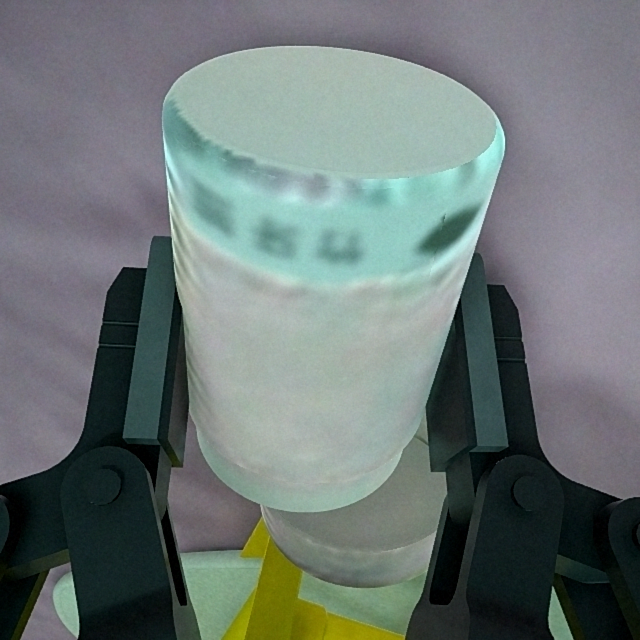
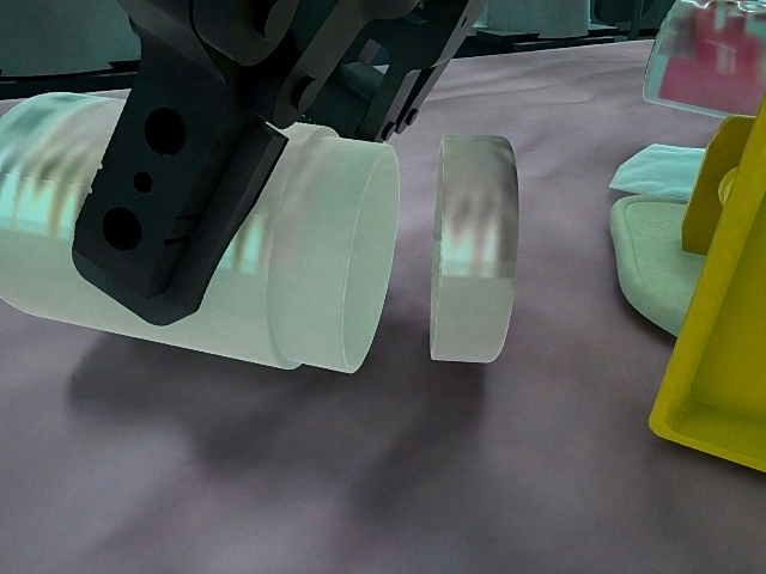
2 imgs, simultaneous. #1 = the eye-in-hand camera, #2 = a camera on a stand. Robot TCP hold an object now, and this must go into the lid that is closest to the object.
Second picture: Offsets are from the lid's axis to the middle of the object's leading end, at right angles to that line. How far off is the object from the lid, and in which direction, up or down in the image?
3 mm down
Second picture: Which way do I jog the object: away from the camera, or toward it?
away
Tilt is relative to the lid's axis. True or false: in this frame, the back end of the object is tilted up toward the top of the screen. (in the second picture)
True
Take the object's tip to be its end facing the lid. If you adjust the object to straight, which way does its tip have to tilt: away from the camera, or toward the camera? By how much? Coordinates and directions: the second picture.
Away from the camera, 6 degrees
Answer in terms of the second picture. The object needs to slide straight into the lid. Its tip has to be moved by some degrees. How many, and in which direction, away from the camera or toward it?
6 degrees, away from the camera.
